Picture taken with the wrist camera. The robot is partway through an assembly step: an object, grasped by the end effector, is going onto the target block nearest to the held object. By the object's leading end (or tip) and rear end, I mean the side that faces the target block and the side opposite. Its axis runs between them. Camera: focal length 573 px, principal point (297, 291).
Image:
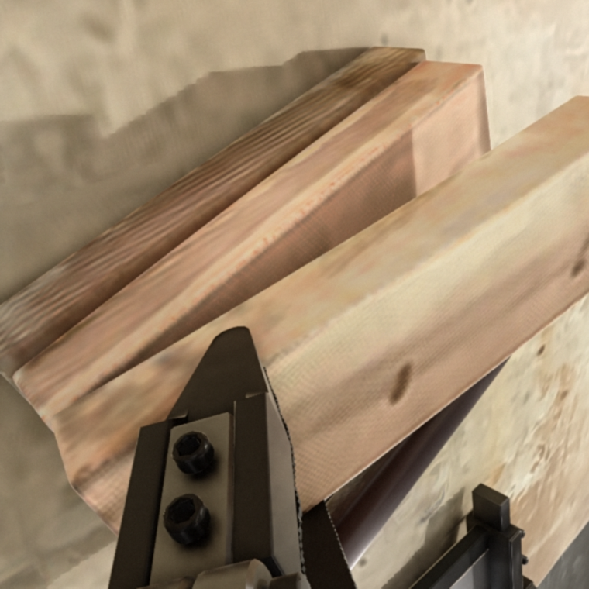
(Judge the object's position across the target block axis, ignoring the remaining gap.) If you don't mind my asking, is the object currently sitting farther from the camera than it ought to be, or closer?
farther
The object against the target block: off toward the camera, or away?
away
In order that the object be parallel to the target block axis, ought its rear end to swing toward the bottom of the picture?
no
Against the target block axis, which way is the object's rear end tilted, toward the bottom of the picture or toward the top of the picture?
down
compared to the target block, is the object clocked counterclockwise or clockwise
clockwise
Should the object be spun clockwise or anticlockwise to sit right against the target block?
anticlockwise
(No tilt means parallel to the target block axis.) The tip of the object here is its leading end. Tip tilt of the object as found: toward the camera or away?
As found, the tip is tilted 9.2° away from the camera.
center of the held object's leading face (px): (377, 297)
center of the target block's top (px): (333, 273)
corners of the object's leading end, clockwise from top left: (47, 415), (576, 90), (579, 225), (145, 538)
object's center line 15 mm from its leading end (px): (416, 320)
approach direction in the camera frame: [-0.66, -0.33, 0.68]
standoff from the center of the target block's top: 15 mm
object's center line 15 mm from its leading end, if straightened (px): (423, 317)
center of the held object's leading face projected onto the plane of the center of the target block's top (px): (336, 279)
